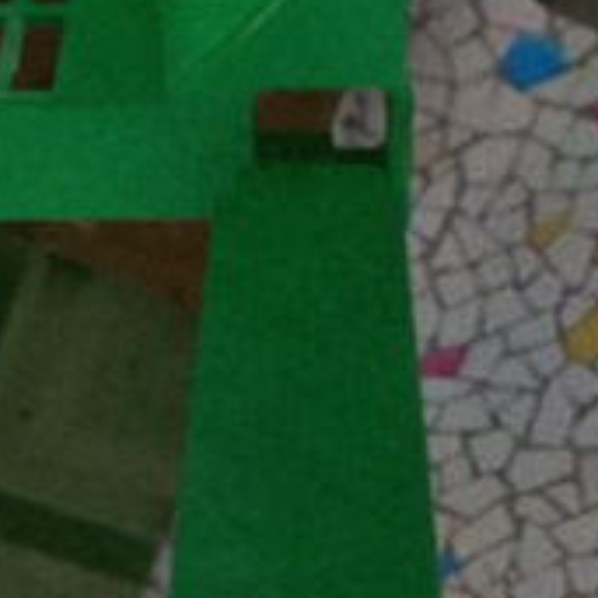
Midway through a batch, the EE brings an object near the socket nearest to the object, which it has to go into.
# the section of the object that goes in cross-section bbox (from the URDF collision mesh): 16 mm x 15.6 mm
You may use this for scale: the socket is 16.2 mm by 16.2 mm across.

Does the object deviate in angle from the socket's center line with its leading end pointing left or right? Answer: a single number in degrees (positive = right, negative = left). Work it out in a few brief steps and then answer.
Leading end at (311, 232)
50 mm back along its center line: (310, 456)
If it were straight, that would be at (321, 451)
The difference has a component of 11.2 px left
At about 11.59 px/mm, that's 11.2 / 11.59 = 1.0 mm
Its tail end leans asin(1.0 / 50) = 1° that way, so its leading end points right
Answer: 1

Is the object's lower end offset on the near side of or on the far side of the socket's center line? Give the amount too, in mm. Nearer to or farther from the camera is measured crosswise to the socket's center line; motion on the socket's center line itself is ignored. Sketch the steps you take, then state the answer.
Leading end at (311, 232), socket at (326, 158)
Gap along the axis ≈ 10.9 mm
Pushed straight in, it lands at (309, 196)
Its miss has a component of 36.4 px to the far side
Scale that way ≈ 8.41 px/mm
Offset = 36.4 / 8.41 = 4.3 mm
Answer: 4.3 mm to the far side

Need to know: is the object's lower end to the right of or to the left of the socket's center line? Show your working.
Leading end at (311, 232), socket at (326, 158)
Gap along the axis ≈ 10.9 mm
Pushed straight in, it lands at (309, 196)
Its miss has a component of 18.4 px left
Scale that way ≈ 8.94 px/mm
Offset = 18.4 / 8.94 = 2.1 mm
Answer: Left

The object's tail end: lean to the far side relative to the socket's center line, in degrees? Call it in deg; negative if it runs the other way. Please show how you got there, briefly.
Leading end at (311, 232)
50 mm back along its center line: (310, 456)
If it were straight, that would be at (321, 451)
The difference has a component of 3.9 px to the far side
At about 10.22 px/mm, that's 3.9 / 10.22 = 0.4 mm
Its tail end leans asin(0.4 / 50) = 0° that way
Answer: 0

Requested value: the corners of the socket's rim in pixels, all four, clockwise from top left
(252, 90), (400, 88), (397, 225), (254, 227)

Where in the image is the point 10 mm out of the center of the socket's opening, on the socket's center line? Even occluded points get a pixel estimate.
(328, 191)

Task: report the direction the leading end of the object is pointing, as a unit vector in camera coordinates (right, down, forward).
[0.02, -0.46, 0.89]

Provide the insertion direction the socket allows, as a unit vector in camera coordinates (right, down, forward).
[0.01, -0.45, 0.89]

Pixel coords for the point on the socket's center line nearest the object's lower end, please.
(328, 194)

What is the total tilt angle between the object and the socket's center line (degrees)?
1
